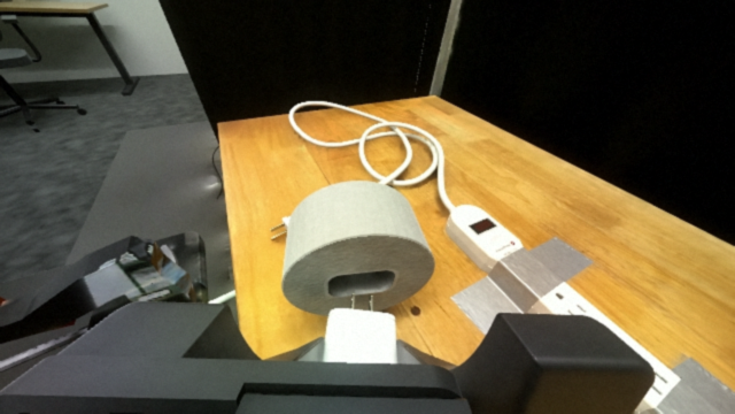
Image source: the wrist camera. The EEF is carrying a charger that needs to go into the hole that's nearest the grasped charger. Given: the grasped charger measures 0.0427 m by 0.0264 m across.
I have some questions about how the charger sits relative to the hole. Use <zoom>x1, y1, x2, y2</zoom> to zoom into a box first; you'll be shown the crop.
<zoom>270, 240, 430, 400</zoom>
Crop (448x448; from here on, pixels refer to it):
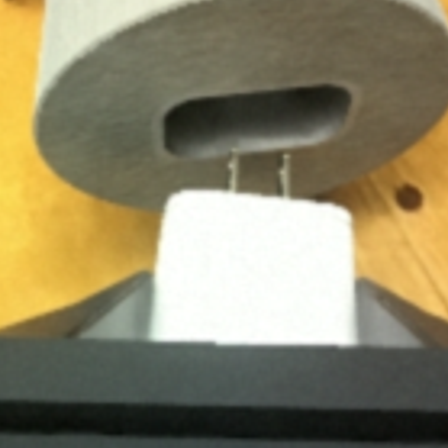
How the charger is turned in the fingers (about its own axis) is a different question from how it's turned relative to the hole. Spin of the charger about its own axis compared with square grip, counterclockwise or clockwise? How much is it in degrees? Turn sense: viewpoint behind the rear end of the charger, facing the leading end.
11° clockwise
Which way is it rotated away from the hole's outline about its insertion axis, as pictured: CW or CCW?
CW
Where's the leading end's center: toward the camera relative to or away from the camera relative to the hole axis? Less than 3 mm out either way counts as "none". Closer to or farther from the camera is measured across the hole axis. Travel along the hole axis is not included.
Away
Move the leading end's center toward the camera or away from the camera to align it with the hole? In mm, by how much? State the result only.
12.1 mm toward
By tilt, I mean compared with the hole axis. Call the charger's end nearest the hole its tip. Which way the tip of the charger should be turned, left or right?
It should be turned to the left.
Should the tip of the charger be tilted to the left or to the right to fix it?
The tip should be tilted to the left.
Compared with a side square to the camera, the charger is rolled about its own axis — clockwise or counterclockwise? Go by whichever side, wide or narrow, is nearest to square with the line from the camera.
Clockwise
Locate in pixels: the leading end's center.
(258, 152)
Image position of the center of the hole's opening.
(257, 123)
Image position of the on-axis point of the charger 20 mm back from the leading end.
(255, 236)
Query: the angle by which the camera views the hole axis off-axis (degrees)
62
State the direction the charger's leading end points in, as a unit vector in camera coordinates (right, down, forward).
[0.02, -0.70, 0.72]
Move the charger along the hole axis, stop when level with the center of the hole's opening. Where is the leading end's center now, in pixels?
(258, 147)
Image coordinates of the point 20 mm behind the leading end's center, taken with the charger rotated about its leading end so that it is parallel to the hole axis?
(271, 234)
